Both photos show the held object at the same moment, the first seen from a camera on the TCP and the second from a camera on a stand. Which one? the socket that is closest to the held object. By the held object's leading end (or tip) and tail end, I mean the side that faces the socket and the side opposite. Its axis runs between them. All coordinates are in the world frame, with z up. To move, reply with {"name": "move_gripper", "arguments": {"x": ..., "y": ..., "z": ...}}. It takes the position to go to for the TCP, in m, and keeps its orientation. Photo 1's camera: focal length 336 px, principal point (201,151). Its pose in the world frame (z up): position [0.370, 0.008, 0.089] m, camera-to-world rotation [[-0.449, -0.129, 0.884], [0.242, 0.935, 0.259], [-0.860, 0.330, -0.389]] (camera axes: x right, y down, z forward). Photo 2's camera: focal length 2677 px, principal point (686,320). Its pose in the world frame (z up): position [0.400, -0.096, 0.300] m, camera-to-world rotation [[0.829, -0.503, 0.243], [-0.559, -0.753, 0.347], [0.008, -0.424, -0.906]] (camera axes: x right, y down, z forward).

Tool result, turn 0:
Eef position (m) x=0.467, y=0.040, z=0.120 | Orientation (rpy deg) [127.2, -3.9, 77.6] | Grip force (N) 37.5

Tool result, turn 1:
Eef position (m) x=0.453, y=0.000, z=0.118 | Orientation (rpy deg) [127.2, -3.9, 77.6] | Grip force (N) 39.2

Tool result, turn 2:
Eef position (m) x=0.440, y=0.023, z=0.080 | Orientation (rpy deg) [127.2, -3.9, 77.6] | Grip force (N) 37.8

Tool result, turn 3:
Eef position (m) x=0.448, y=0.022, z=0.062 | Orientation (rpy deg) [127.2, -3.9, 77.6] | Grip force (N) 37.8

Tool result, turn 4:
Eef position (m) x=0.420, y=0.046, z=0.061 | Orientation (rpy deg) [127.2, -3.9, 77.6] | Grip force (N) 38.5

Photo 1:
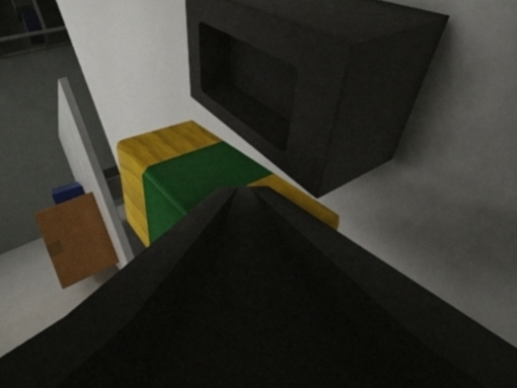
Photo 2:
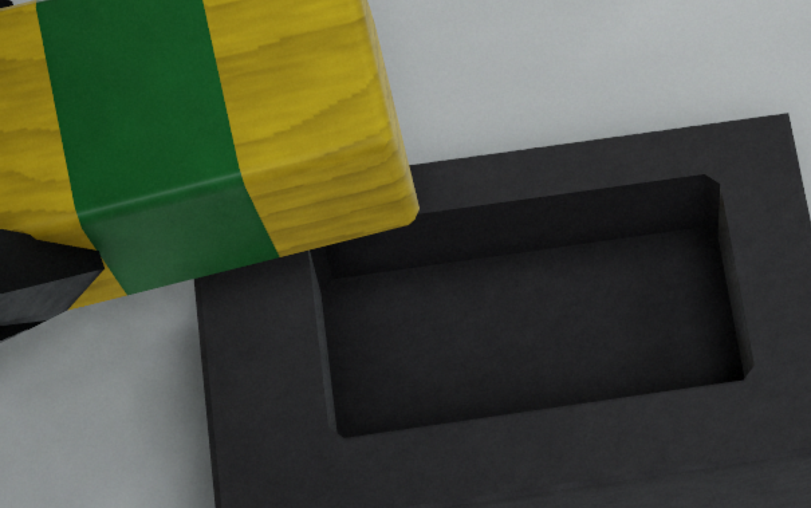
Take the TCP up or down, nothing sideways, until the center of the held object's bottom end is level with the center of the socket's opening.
{"name": "move_gripper", "arguments": {"x": 0.420, "y": 0.046, "z": 0.040}}

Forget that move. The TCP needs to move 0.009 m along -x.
{"name": "move_gripper", "arguments": {"x": 0.411, "y": 0.046, "z": 0.061}}

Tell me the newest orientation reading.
[127.2, -3.9, 77.6]
